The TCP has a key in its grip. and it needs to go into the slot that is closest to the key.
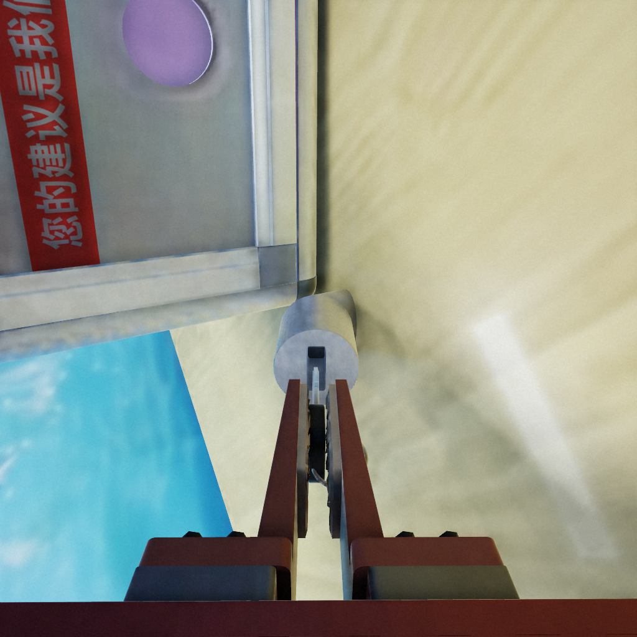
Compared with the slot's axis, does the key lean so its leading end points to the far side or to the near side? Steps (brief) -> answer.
If it were straight, the key would be seen about 27° from end-on
It's seen about 39° from end-on
Its rear end leans 39 - 27 = 12° to the far side, so its leading end points to the near side
Answer: near side
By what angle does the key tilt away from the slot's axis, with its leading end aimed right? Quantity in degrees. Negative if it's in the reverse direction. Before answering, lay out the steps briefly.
Leading end at (315, 367)
30 mm back along its center line: (316, 430)
If it were straight, that would be at (315, 413)
The difference has a component of 0.6 px right
At about 3.33 px/mm, that's 0.6 / 3.33 = 0.2 mm
Its rear end leans asin(0.2 / 30) = 0° that way
Answer: 0
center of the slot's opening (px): (316, 368)
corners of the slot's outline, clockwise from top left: (306, 346), (326, 346), (325, 390), (306, 390)
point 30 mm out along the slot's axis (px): (316, 414)
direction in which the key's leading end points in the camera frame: [-0.01, -0.55, 0.83]
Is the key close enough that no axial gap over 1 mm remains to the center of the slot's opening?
yes
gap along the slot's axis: 0.3 mm
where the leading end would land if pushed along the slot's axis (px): (315, 367)
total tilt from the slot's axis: 13°
